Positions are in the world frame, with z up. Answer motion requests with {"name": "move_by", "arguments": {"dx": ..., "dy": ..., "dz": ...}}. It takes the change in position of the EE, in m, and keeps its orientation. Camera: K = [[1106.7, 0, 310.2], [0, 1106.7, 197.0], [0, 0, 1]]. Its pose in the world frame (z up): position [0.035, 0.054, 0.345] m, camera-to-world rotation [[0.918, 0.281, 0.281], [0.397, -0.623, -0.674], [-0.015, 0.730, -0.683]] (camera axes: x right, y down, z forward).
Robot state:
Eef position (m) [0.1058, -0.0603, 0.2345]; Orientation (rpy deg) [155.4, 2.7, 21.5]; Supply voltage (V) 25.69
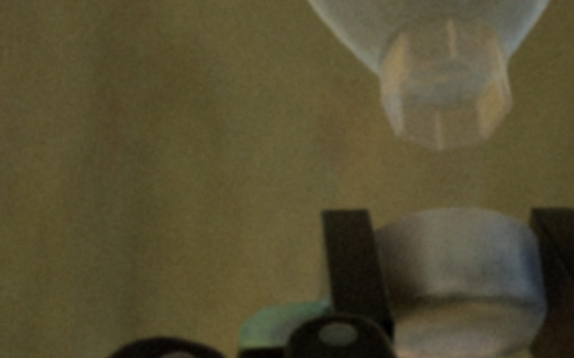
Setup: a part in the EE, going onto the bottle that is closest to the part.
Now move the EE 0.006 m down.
{"name": "move_by", "arguments": {"dx": 0.0000, "dy": 0.0000, "dz": -0.0060}}
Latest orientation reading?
[155.4, 2.7, 21.5]
